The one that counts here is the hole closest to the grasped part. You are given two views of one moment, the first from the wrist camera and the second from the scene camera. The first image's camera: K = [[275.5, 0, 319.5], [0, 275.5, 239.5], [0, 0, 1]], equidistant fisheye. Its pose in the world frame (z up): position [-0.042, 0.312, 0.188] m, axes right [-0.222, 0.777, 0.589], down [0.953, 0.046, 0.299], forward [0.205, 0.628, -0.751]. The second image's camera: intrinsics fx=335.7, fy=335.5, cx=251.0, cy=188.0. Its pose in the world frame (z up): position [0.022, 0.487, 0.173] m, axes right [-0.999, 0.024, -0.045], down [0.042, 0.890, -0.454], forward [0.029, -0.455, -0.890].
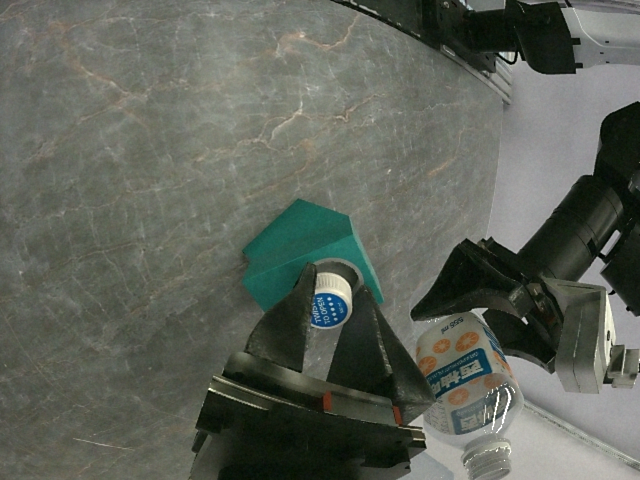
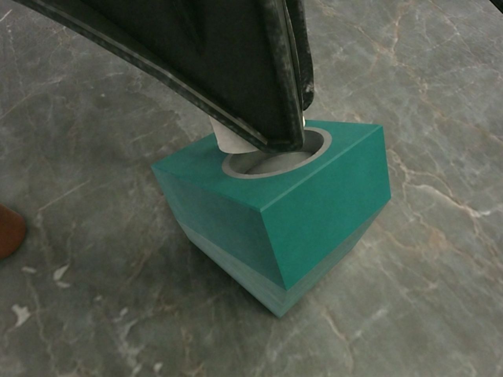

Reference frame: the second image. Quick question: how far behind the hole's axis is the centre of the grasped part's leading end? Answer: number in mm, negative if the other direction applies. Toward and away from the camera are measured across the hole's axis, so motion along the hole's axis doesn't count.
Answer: 3.6
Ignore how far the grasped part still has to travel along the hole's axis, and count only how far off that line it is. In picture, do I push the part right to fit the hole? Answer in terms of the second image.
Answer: Yes
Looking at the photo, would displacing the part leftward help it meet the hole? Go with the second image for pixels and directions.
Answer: No
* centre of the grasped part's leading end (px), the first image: (325, 293)
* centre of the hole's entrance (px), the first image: (332, 285)
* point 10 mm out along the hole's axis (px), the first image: (332, 295)
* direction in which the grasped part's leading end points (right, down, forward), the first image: [0.03, -0.43, 0.90]
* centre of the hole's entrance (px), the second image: (275, 150)
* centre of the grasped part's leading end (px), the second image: (261, 134)
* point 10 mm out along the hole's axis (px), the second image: (267, 122)
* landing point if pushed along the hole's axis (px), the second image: (265, 148)
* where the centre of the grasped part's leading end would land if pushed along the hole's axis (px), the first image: (325, 288)
